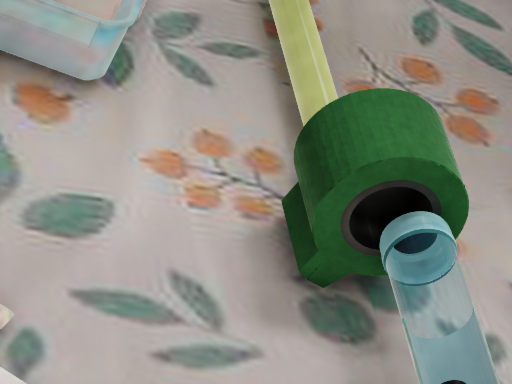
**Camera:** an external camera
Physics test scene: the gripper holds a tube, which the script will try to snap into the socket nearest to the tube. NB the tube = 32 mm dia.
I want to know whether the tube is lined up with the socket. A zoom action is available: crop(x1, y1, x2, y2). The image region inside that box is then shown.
crop(240, 114, 510, 384)
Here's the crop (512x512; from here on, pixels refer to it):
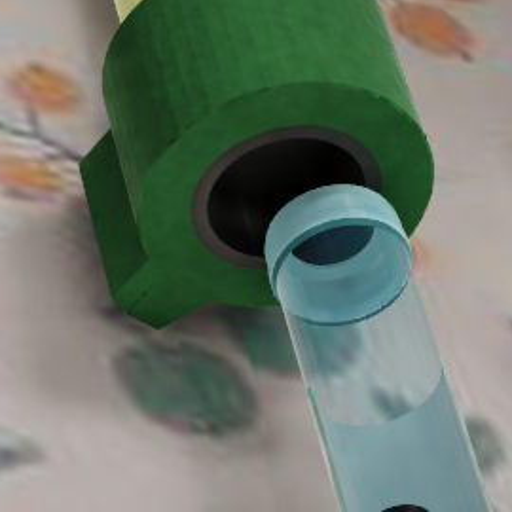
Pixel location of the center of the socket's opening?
(286, 198)
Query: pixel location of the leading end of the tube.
(330, 231)
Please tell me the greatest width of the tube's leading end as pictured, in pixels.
135
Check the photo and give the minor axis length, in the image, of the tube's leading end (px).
96
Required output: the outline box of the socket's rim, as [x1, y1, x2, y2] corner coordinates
[206, 138, 365, 257]
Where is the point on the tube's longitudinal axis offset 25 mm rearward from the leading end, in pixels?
(353, 307)
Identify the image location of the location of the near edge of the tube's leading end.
(315, 184)
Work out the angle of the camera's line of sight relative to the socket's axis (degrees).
45
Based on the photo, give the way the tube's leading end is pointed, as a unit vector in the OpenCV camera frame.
[-0.15, -0.65, 0.75]
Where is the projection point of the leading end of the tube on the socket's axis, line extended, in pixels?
(290, 211)
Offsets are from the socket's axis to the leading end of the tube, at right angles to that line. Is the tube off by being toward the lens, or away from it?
Away from the lens, 9.9 mm.
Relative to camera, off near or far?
Far
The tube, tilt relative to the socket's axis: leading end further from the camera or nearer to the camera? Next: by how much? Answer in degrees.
1 degree further
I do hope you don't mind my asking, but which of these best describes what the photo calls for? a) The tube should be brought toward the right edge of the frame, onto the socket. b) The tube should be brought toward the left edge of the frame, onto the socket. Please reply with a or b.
b
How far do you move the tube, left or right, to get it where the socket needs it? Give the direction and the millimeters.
7.1 mm left
